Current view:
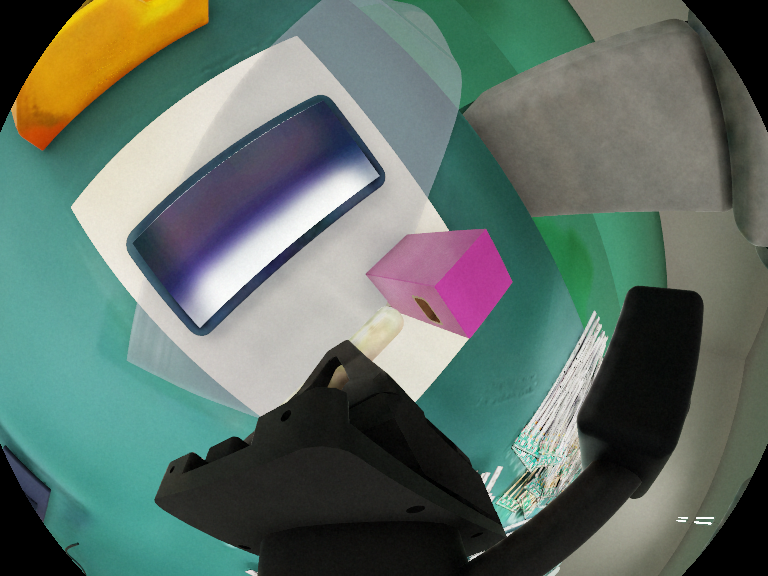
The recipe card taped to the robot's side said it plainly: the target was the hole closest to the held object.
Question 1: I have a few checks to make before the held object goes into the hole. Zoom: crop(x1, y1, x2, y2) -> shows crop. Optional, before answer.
crop(310, 220, 470, 380)
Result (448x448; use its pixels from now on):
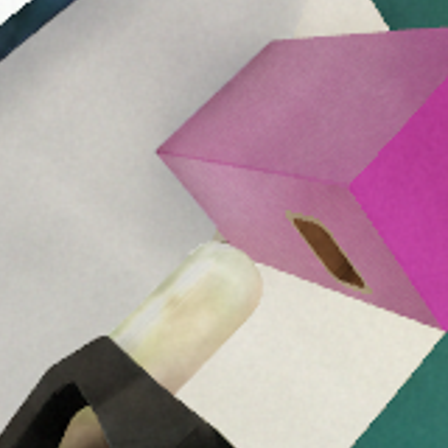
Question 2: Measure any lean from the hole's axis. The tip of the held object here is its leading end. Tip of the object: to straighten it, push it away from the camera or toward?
Toward
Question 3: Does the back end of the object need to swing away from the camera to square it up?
Yes
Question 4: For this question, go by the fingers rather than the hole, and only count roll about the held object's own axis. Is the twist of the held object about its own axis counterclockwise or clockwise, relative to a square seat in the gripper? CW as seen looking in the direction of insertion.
Clockwise
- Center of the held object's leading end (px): (245, 259)
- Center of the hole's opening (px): (329, 253)
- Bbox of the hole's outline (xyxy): [288, 215, 369, 290]
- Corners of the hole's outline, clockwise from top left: (288, 215), (322, 224), (369, 290), (334, 278)
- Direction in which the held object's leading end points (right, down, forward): [0.68, -0.65, 0.32]
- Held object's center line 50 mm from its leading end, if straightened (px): (70, 440)
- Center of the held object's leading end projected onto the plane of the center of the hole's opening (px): (288, 215)
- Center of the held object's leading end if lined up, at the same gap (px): (287, 299)
